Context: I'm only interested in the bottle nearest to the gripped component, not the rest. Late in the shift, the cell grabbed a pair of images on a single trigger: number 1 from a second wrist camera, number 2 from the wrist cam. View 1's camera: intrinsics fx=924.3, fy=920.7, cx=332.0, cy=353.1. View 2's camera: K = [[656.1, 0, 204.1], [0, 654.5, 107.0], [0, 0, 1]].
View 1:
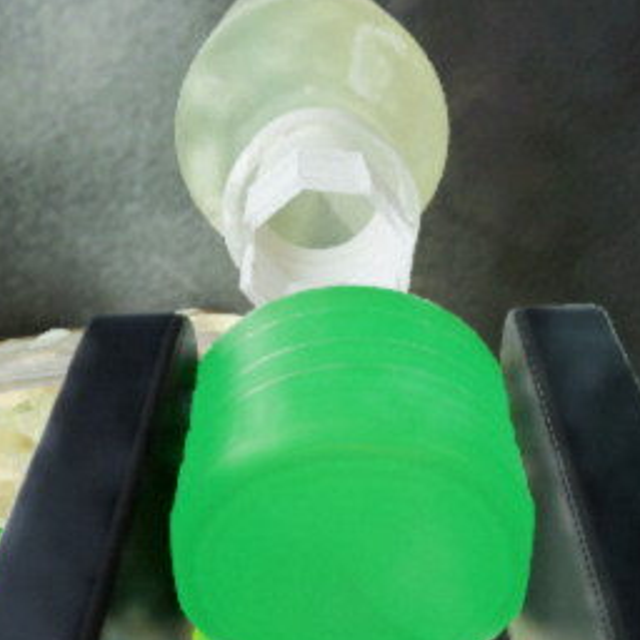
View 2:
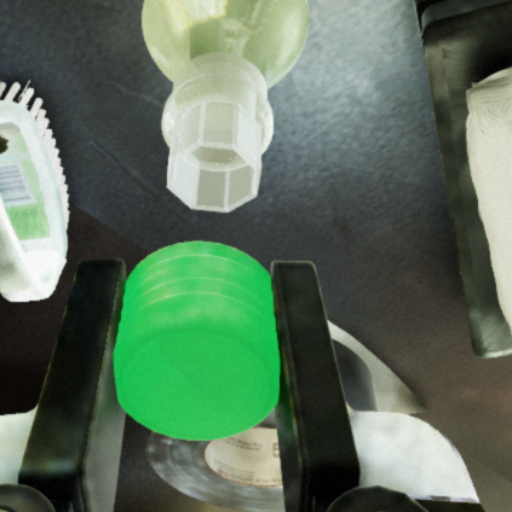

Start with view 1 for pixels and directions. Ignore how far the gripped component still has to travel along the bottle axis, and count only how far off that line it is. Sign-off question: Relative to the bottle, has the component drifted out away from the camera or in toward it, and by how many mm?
Out away from the camera, 1.7 mm
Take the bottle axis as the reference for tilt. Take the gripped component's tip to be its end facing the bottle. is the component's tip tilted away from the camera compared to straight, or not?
no
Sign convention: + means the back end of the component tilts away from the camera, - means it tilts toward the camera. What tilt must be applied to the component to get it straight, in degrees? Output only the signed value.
-9
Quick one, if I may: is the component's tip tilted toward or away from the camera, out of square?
Toward
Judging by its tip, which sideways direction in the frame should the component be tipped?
Left
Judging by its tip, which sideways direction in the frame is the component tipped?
Right
